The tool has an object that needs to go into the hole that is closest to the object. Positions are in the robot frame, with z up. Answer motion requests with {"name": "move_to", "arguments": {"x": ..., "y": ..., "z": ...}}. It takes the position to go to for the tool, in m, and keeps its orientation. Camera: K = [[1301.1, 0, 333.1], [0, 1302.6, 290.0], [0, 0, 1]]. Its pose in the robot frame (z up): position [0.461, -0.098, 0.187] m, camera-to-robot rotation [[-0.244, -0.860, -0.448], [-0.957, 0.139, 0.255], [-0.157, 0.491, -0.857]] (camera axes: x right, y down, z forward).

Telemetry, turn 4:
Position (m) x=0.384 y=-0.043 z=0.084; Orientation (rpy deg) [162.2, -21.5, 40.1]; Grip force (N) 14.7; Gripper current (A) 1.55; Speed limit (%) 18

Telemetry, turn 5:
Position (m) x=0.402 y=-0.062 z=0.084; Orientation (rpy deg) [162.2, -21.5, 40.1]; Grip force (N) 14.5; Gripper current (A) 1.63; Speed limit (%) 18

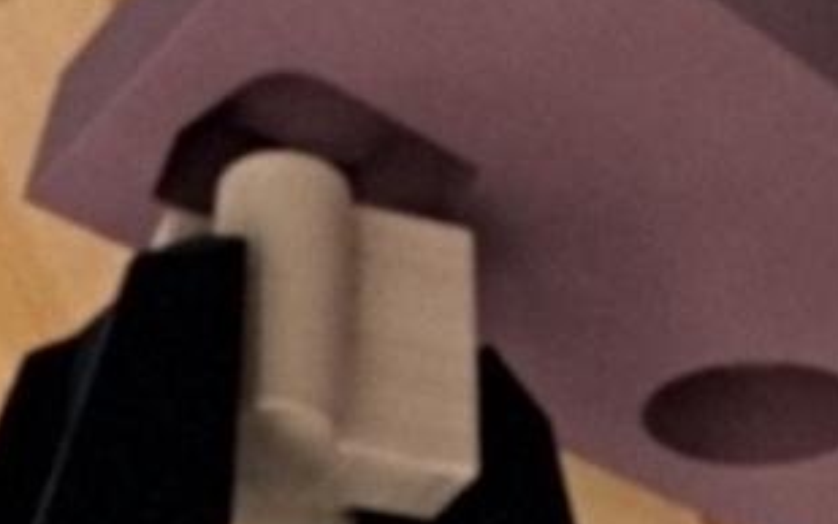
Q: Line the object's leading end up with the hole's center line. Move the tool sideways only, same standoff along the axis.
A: {"name": "move_to", "arguments": {"x": 0.401, "y": -0.061, "z": 0.083}}

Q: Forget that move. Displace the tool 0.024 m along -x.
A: {"name": "move_to", "arguments": {"x": 0.378, "y": -0.062, "z": 0.084}}
